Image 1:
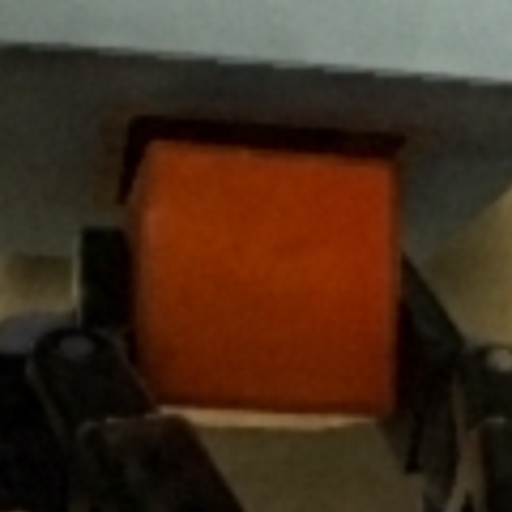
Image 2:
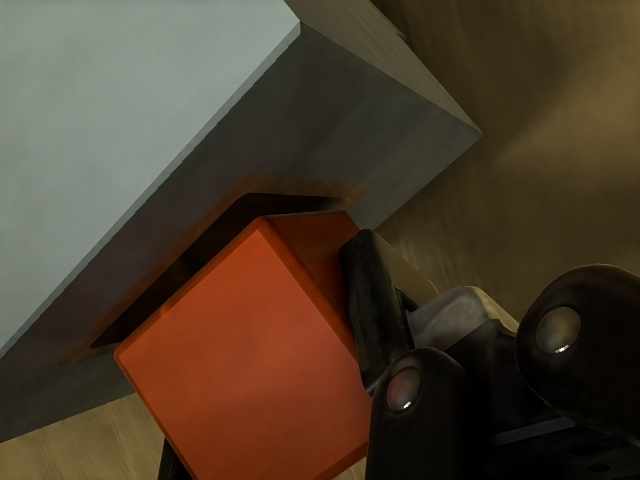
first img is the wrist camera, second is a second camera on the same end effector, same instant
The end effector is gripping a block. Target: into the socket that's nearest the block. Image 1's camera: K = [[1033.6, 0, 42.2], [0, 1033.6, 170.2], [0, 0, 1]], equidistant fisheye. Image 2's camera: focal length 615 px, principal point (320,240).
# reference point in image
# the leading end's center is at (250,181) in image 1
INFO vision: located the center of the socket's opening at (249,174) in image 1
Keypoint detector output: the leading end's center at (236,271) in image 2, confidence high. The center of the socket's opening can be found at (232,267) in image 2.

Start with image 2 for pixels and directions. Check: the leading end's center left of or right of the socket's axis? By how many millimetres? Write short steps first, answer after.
Leading end at (236,271), socket at (232,267)
Gap along the axis ≈ 1.3 mm
Pushed straight in, it lands at (233,266)
Its miss has a component of 0.9 px right
Scale that way ≈ 5.2 px/mm
Offset = 0.9 / 5.2 = 0.2 mm
Answer: Right, 0.2 mm

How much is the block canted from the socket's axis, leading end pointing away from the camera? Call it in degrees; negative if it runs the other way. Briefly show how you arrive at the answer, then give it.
If it were straight, the block would be seen about 74° from end-on
It's seen about 78° from end-on
Its back end leans 78 - 74 = 4° farther from the camera, so its leading end points closer to the camera
Answer: -4

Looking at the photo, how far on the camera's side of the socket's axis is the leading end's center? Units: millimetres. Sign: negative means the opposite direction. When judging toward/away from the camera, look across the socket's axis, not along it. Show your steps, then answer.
Image 2: leading end at (236,271), socket at (232,267)
Image 1: leading end at (250,181), socket at (249,174)
Let g be the gap along the axis, d the offset away from image 2's camera, and s the offset to the right in image 2
s ≈ 0.2 mm
In image 2 it looks 1.2 mm out along the axis: 0.96 g + 0.28 d = 1.2
In image 1 it looks 0.2 mm across the axis (right is positive): -0.64 d + 0.77 s = 0.2
Solving: g = 1.3 mm, d = -0.1 mm
Answer: 0.1

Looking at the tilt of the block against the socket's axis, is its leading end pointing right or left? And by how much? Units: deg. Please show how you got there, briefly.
Leading end at (236,271)
30 mm back along its center line: (329,400)
If it were straight, that would be at (326,402)
The difference has a component of 3.8 px right
At about 5.5 px/mm, that's 3.8 / 5.5 = 0.7 mm
Its back end leans asin(0.7 / 30) = 1° that way, so its leading end points left
Answer: Left, 1 degree

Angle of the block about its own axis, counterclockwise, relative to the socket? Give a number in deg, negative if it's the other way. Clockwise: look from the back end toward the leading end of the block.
-2

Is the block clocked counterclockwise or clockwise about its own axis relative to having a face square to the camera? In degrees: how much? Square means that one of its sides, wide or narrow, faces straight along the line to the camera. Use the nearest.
Counterclockwise, 28 degrees
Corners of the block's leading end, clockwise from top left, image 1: (148,134), (401,157), (329,218), (123,201)
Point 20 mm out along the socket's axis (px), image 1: (247,291)
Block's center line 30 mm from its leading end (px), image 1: (243,361)
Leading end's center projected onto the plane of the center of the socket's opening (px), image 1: (250,174)

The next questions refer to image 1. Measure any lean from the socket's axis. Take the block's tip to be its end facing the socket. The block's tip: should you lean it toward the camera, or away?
away

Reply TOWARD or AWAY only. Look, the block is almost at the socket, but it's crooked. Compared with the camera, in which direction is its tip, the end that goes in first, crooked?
TOWARD

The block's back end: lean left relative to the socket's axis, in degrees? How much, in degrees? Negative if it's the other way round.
1
